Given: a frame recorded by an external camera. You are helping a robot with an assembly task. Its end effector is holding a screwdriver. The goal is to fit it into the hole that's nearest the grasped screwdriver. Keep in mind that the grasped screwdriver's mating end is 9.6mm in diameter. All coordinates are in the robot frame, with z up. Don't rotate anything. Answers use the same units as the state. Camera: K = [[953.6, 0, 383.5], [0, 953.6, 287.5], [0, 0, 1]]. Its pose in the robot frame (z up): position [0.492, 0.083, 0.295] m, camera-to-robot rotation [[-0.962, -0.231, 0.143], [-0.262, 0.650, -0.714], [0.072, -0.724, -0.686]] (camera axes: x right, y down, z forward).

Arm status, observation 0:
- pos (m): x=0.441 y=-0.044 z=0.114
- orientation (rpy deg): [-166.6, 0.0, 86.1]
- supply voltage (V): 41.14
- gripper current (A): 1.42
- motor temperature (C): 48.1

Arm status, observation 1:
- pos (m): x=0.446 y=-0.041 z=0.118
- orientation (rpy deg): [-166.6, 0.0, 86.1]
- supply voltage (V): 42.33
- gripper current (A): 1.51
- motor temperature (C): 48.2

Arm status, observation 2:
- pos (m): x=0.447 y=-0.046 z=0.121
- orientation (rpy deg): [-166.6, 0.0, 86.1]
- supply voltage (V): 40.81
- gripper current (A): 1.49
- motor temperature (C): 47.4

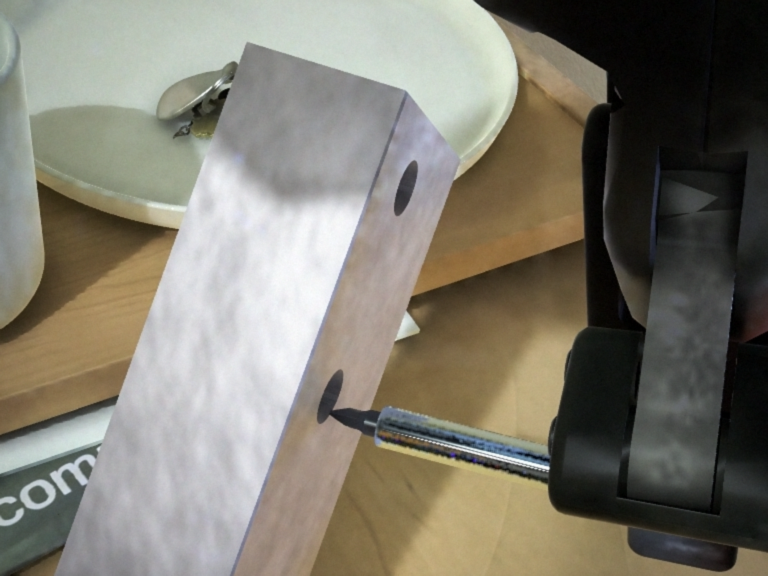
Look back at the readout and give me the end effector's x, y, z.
x=0.447 y=-0.046 z=0.121
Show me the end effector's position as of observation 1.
x=0.446 y=-0.041 z=0.118
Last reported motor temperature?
47.4 C
